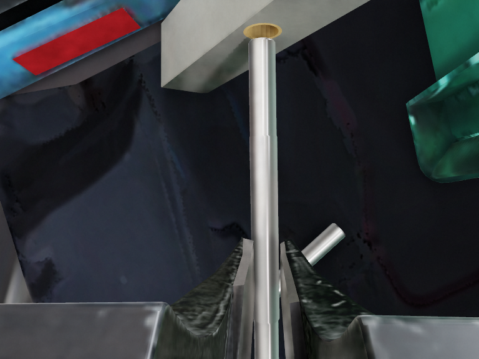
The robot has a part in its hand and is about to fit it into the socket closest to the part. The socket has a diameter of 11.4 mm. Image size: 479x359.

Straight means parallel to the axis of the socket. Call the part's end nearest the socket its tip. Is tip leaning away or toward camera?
toward

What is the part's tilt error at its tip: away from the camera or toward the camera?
The tip is off by 7° toward the camera.

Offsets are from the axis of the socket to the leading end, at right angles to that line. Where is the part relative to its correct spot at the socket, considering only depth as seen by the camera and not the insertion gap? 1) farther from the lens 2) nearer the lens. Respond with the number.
1

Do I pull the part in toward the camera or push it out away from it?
Pull it in toward the camera, 3.4 mm.

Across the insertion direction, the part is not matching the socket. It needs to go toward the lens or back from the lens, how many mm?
Toward the lens, 3.4 mm.
